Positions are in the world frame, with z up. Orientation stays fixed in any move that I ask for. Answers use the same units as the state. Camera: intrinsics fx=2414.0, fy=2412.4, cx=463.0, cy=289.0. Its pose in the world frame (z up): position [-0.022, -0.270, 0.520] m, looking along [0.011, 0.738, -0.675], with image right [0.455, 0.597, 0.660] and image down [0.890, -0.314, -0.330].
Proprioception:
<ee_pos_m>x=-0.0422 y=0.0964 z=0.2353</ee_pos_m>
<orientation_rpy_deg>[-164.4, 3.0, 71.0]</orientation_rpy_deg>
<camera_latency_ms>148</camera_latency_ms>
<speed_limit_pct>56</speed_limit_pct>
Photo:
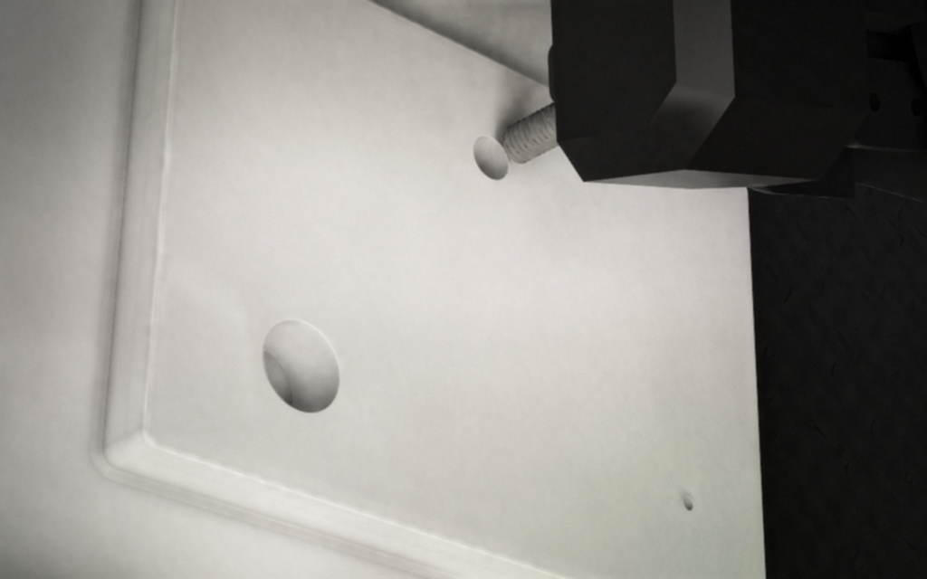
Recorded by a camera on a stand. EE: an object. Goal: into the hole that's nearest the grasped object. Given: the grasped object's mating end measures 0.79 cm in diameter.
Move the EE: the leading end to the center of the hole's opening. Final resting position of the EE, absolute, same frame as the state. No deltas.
x=-0.0421 y=0.0910 z=0.2329

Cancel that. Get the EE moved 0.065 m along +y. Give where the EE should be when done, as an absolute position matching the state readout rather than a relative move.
x=-0.0422 y=0.1614 z=0.2353
